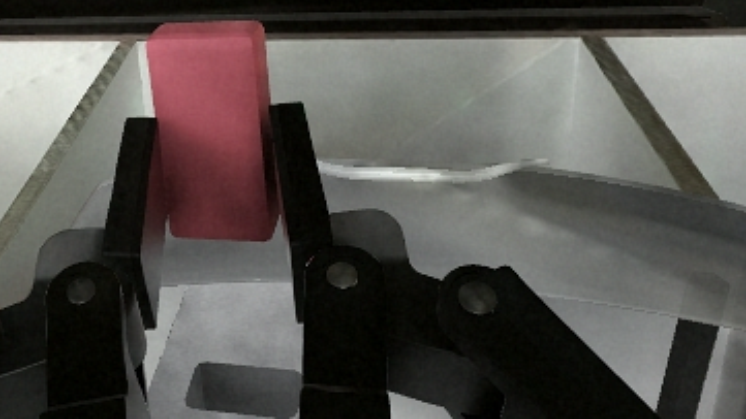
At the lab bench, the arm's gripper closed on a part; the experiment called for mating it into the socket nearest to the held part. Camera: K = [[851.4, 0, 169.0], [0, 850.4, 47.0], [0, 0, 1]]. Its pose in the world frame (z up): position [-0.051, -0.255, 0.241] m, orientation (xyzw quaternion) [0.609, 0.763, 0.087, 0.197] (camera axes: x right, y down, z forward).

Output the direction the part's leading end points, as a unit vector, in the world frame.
[0.95, 0.31, 0.07]
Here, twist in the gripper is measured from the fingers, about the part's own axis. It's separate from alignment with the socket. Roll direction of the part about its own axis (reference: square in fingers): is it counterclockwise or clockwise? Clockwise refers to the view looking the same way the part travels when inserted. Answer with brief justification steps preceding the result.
Across its leading end, its midline runs from (176, 227) to (277, 231)
Square in the fingers, that would run from (174, 232) to (277, 225)
So it's rolled about 12° clockwise
So: Clockwise
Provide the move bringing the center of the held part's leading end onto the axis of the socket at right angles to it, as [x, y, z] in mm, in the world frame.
[-0.5, 1.5, 6.4]
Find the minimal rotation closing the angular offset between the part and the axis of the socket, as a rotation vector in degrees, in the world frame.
[-1, 4, -1]
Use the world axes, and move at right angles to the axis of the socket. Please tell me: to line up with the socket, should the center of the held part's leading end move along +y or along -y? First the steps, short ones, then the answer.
Move right ≈ 0.3 mm, along [-0.29, 0.94, -0.19]
Move to the far side ≈ -6.6 mm, along [0.06, -0.18, -0.98]
y: 0.3 × 0.94 + -6.6 × -0.18 = 1.5 mm
So: +y
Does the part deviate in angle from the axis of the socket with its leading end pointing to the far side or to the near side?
Near side
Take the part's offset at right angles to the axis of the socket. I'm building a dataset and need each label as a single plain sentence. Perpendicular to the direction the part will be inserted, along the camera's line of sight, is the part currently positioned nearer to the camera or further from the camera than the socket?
It is positioned further from the camera.
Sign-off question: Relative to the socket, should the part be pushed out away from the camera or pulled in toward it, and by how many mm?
In toward the camera, 6.6 mm
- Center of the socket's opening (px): (244, 389)
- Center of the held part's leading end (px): (225, 229)
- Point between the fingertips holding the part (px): (217, 140)
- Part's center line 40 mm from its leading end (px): (206, 47)
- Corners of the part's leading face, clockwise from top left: (183, 213), (281, 217), (272, 245), (168, 241)
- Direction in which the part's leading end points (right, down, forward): [0.12, 0.95, 0.29]
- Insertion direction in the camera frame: [0.11, 0.93, 0.36]
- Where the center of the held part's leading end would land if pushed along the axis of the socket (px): (240, 367)
